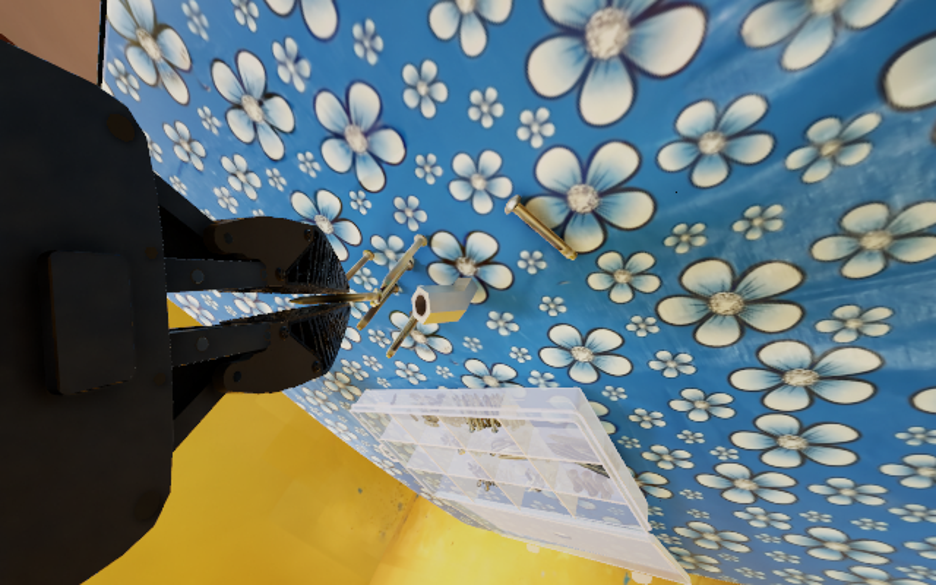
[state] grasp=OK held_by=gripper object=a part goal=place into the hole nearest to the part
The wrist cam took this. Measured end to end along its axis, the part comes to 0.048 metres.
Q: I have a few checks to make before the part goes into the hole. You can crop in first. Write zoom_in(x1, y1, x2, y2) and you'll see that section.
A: zoom_in(290, 210, 440, 360)
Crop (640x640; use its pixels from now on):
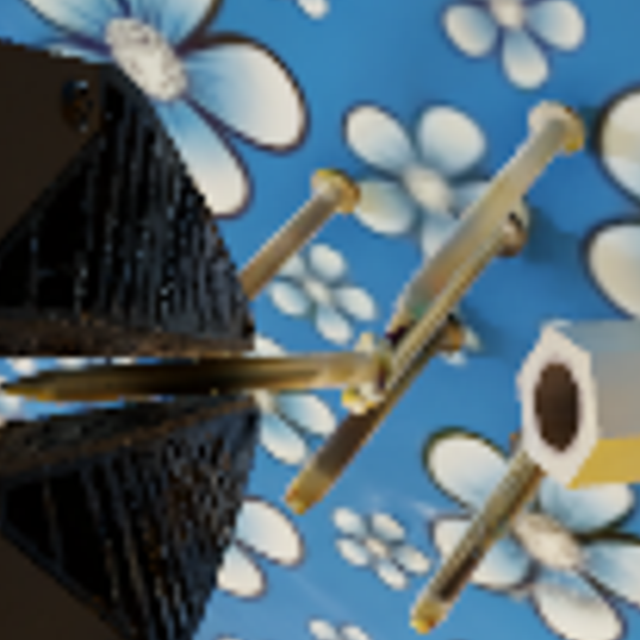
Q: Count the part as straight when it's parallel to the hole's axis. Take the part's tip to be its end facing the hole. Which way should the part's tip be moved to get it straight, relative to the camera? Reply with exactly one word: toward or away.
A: away
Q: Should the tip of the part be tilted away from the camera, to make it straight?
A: Yes
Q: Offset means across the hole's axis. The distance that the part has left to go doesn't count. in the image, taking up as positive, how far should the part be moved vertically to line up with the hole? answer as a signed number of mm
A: -7 mm
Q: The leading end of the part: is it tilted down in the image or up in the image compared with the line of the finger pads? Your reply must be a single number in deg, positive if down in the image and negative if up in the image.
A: 0
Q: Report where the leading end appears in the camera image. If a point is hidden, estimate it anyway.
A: (387,365)
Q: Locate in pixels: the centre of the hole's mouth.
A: (556,406)
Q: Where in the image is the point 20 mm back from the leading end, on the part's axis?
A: (236,374)
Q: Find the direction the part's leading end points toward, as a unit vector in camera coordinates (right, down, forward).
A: [0.83, -0.05, 0.56]
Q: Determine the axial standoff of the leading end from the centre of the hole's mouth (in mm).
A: 27
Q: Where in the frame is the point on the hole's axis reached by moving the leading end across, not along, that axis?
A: (384,418)
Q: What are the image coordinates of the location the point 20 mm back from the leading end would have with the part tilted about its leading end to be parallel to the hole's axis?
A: (240,372)
